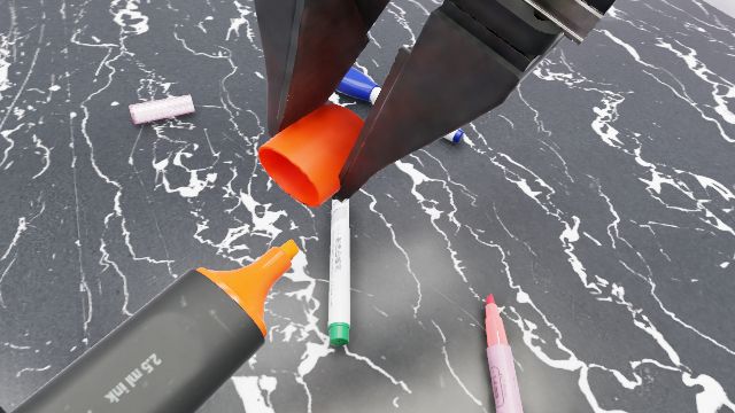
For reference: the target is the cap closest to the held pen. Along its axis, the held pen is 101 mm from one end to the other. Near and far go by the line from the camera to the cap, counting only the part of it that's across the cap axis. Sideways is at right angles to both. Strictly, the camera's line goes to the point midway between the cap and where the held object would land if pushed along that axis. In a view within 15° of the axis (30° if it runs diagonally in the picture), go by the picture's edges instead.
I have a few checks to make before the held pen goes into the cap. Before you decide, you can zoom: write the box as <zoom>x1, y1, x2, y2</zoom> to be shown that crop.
<zoom>180, 100, 410, 330</zoom>
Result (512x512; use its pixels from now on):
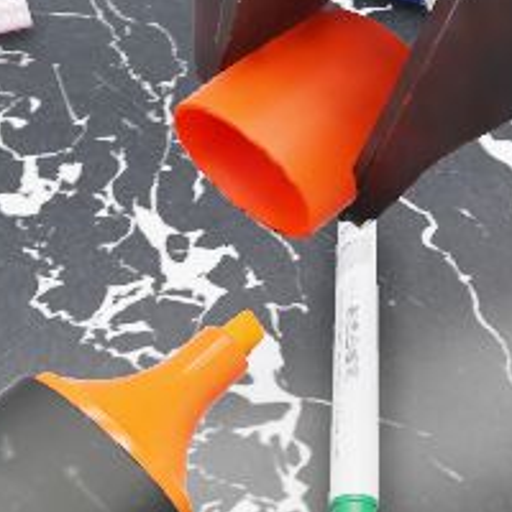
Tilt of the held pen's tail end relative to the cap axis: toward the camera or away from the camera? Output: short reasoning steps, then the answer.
If it were straight, the held pen would be seen about 65° from end-on
It's seen about 62° from end-on
Its tail end leans 65 - 62 = 3° toward the camera, so its leading end points away from the camera
=> Toward
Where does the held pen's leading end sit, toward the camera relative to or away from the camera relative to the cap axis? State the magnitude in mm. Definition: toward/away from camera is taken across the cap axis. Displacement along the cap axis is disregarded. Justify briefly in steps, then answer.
Leading end at [259, 319], cap at [241, 172]
Gap along the axis ≈ 14.1 mm
Pushed straight in, it lands at [328, 256]
Its miss has a component of 10.7 px toward the camera
Scale that way ≈ 3.56 px/mm
Offset = 10.7 / 3.56 = 3.0 mm
=> 3.0 mm toward
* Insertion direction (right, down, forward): [0.59, -0.57, 0.56]
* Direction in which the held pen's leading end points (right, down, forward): [0.57, -0.55, 0.61]
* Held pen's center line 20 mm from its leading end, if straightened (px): [146, 421]
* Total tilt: 3°
